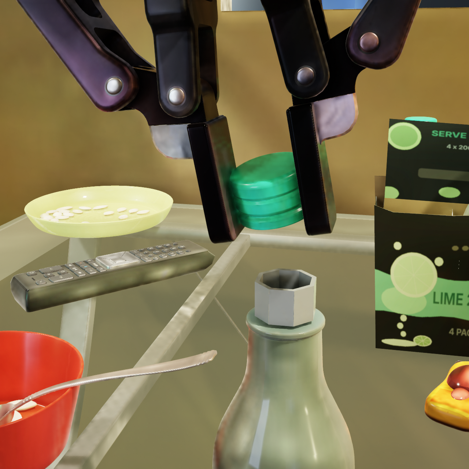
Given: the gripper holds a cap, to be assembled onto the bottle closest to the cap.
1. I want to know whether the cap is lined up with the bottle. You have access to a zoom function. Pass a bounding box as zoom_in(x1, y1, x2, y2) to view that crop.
zoom_in(170, 130, 360, 320)
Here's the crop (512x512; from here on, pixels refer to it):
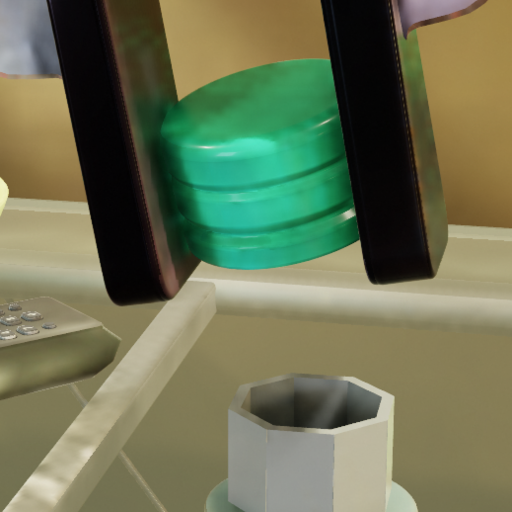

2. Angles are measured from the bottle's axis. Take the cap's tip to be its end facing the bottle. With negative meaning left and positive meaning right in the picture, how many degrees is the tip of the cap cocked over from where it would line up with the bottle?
14°

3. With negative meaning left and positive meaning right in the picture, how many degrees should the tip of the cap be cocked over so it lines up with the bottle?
-14°

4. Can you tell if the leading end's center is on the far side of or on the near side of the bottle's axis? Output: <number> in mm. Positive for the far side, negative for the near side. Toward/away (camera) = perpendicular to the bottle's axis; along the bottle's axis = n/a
+4.6

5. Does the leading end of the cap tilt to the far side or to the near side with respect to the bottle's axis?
far side

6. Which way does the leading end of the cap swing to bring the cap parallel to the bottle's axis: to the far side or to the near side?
near side

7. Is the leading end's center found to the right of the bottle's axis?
no
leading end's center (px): (291, 219)
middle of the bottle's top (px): (312, 402)
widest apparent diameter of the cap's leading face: 216 px
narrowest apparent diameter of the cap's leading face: 88 px
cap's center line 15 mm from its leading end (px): (262, 103)
